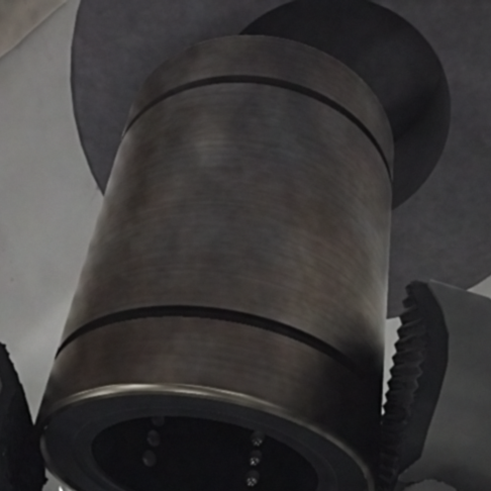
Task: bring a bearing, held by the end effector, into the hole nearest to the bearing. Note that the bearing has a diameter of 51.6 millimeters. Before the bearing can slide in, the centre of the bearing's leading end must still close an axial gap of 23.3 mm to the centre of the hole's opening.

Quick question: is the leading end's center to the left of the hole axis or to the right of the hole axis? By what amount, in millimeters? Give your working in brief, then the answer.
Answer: Leading end at [258, 153], hole at [324, 124]
Gap along the axis ≈ 23.3 mm
Pushed straight in, it lands at [270, 101]
Its miss has a component of 57.4 px to the left
Scale that way ≈ 4.59 px/mm
Offset = 57.4 / 4.59 = 12.5 mm
=> 12.5 mm left
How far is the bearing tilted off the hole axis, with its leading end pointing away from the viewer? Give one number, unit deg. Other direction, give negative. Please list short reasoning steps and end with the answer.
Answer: If it were straight, the bearing would be seen about 28° from end-on
It's seen about 43° from end-on
Its back end leans 43 - 28 = 15° away from the viewer, so its leading end points toward the viewer
=> -15
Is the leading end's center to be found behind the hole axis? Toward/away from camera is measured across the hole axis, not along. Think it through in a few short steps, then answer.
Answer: Leading end at [258, 153], hole at [324, 124]
Gap along the axis ≈ 23.3 mm
Pushed straight in, it lands at [270, 101]
Its miss has a component of 14.8 px toward the viewer
Scale that way ≈ 4.43 px/mm
Offset = 14.8 / 4.43 = 3.3 mm
=> no
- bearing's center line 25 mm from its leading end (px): [241, 250]
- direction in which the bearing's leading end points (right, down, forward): [0.14, -0.85, 0.50]
